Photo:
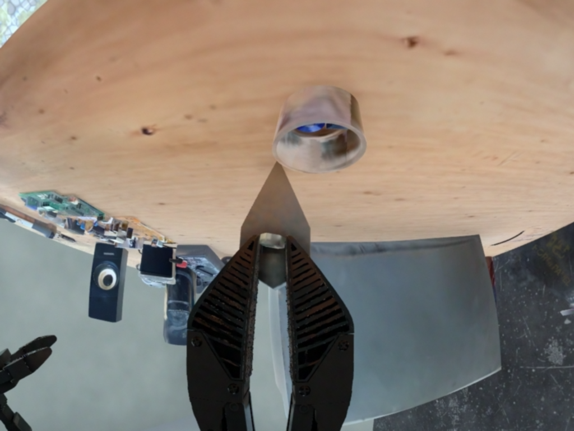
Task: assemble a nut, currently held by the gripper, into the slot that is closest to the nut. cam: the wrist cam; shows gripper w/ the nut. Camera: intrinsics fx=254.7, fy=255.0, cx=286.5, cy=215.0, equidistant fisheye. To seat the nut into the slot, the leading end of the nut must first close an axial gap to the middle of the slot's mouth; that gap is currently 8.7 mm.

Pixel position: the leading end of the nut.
(272,243)
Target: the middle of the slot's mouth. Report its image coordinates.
(274,247)
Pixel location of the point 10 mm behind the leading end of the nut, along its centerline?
(272,239)
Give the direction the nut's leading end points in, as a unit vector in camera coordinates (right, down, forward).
[-0.03, 0.29, 0.96]
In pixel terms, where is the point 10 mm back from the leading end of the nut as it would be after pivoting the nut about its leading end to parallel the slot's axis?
(270,238)
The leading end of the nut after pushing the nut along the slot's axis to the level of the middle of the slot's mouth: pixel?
(274,246)
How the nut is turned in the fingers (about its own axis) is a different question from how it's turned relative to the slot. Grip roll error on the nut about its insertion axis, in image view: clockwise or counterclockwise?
clockwise
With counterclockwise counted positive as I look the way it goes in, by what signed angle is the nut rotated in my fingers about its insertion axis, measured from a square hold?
-9°
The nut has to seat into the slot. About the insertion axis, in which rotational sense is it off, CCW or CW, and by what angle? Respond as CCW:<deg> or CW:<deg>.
CW:8
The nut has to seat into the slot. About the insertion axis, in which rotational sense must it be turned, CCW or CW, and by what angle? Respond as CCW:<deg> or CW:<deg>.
CCW:8
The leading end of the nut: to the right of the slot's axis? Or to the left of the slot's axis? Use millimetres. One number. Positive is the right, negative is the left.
-0.3
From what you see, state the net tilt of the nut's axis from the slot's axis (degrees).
5°
